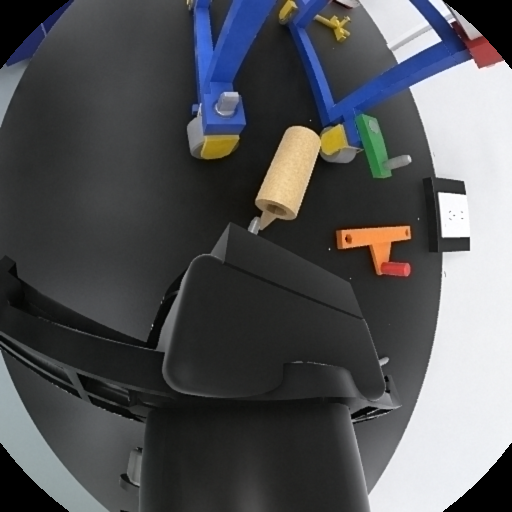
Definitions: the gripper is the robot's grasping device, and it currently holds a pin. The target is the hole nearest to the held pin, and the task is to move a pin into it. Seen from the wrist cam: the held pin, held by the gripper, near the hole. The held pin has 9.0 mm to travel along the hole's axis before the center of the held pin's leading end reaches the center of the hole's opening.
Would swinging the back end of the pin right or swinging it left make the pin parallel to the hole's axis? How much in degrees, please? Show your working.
Leading end at (258, 218)
10 mm back along its center line: (252, 232)
If it were straight, that would be at (252, 232)
The difference has a component of 0.1 px right
At about 1.65 px/mm, that's 0.1 / 1.65 = 0.1 mm
Its back end leans asin(0.1 / 10) = 1° that way, so its leading end points left
So: left, 1°
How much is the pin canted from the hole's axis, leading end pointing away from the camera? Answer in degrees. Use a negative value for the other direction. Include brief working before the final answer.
If it were straight, the pin would be seen about 74° from end-on
It's seen about 70° from end-on
Its back end leans 74 - 70 = 4° towards the camera, so its leading end points away from the camera
So: 4
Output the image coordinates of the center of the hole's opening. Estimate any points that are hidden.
(275, 209)
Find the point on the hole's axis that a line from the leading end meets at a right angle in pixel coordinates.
(270, 222)
